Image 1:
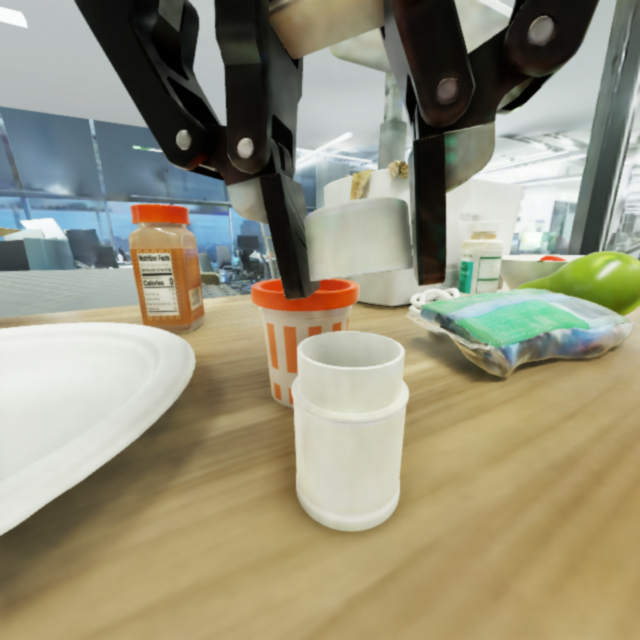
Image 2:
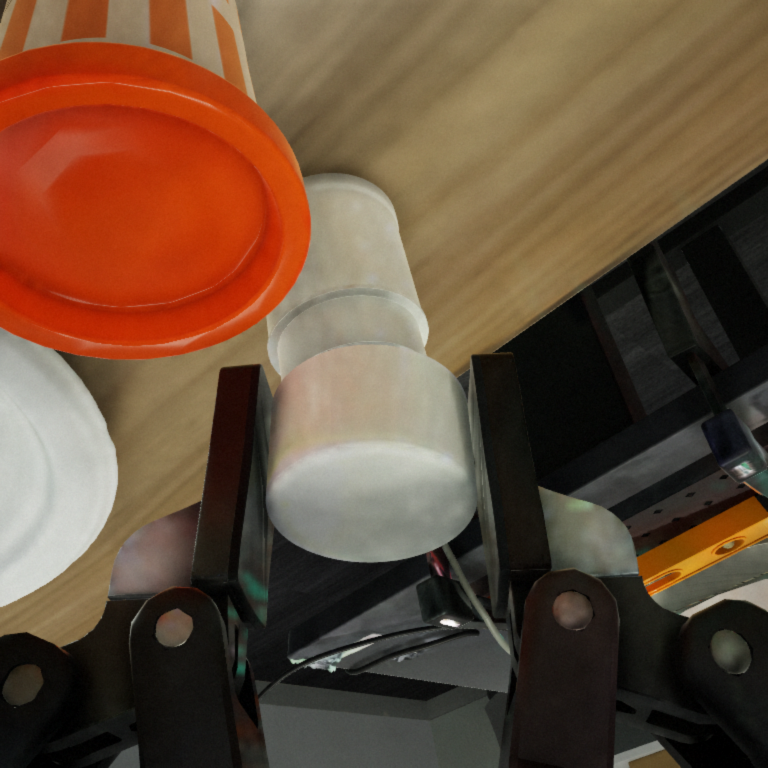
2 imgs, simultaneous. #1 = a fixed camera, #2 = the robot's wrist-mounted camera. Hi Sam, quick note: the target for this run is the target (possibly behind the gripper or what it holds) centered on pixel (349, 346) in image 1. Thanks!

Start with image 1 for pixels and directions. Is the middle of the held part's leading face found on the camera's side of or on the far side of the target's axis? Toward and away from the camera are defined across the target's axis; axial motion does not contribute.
Far side

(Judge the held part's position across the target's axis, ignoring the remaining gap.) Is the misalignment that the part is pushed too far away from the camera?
Yes

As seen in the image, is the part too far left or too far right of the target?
Too far right

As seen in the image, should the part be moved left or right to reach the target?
Left

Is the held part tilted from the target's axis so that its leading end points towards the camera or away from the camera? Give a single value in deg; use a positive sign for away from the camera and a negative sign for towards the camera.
-7

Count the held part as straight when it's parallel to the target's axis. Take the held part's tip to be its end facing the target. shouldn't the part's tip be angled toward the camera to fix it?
no

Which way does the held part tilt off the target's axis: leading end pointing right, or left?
Right

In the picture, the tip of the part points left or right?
right

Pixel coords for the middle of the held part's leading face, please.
[360, 275]

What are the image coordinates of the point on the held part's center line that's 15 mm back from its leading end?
[355, 227]

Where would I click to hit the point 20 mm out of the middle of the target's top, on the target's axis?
[350, 274]

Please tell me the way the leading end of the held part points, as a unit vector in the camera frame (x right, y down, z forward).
[0.12, 0.99, 0.12]

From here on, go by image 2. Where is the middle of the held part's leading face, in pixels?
[369, 412]

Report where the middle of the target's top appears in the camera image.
[358, 390]

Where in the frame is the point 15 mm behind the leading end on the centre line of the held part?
[371, 486]

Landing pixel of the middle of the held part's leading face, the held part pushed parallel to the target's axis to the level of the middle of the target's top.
[354, 331]

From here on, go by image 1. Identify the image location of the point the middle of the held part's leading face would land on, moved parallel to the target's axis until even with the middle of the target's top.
[359, 328]

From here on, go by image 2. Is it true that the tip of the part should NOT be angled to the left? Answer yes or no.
no
